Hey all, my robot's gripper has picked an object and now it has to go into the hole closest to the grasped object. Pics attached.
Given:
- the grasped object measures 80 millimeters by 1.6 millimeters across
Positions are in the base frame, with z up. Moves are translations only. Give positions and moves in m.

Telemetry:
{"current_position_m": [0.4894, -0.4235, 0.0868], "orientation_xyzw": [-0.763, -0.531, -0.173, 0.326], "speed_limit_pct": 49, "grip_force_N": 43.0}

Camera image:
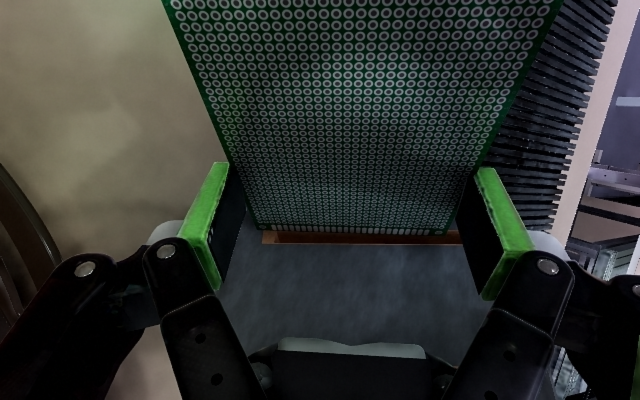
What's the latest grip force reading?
43.0 N
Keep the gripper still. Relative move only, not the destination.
[0.0000, 0.0000, 0.0000]
